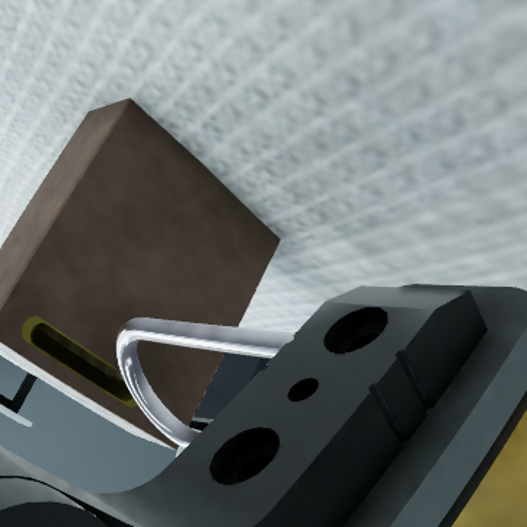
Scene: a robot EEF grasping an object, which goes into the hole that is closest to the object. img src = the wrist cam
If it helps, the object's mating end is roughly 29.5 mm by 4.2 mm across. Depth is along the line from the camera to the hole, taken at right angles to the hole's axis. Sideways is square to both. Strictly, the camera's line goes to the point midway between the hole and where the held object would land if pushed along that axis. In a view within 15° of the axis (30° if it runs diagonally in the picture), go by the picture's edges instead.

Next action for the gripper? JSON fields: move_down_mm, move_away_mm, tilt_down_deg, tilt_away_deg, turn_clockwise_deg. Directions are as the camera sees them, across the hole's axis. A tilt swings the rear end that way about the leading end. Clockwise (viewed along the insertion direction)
{"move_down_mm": -0.3, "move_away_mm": 0.0, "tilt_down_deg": 1, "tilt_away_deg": -1, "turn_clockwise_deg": -31}
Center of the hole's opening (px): (85, 364)
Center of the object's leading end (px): (129, 377)
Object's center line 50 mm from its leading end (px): (300, 414)
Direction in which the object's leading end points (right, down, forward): [-0.69, 0.11, 0.71]
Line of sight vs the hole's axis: 27°
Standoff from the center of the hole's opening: 20.5 mm
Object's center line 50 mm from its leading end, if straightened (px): (293, 418)
